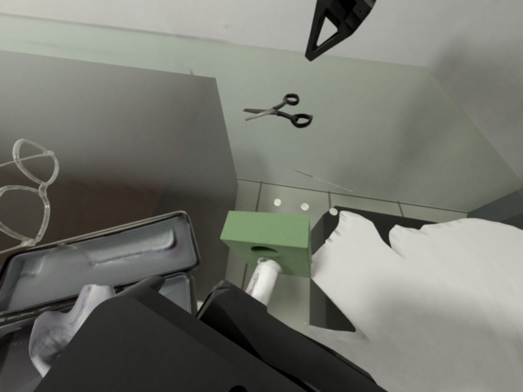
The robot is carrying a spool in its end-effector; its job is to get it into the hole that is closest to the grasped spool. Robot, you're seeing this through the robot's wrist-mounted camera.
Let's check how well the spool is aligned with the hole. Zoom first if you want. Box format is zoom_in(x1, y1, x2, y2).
zoom_in(210, 210, 310, 310)
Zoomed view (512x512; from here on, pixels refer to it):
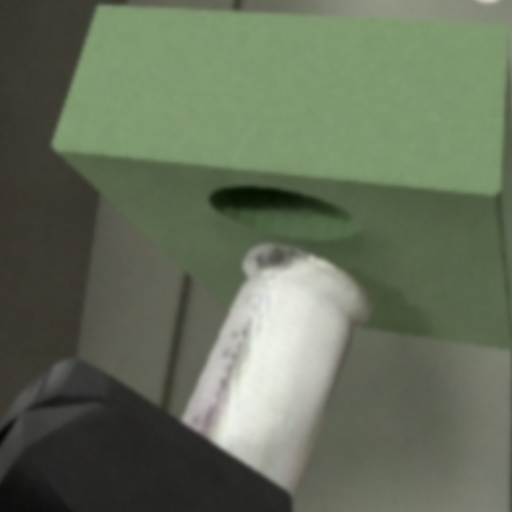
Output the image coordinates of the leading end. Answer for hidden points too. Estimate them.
(311, 275)
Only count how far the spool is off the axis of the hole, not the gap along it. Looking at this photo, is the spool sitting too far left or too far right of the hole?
It's sitting too far right.
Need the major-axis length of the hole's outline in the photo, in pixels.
154
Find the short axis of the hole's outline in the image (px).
45
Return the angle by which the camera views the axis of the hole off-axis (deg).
74
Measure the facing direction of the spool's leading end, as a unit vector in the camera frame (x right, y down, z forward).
[0.40, -0.73, 0.55]
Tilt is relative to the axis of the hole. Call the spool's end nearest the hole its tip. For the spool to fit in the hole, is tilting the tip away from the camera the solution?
No
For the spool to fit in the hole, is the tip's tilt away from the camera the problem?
Yes
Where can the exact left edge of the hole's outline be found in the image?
(208, 199)
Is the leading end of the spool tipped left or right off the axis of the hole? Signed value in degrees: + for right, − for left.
+13
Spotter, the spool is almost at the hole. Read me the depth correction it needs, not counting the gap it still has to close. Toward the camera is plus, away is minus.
+14 mm
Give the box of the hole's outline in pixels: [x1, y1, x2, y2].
[208, 186, 360, 239]
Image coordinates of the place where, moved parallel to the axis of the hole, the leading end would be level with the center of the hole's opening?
(315, 246)
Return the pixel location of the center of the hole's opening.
(283, 214)
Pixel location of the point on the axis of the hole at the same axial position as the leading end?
(278, 245)
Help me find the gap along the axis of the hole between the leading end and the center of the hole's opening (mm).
5
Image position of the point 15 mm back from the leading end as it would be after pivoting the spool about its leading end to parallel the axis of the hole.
(295, 375)
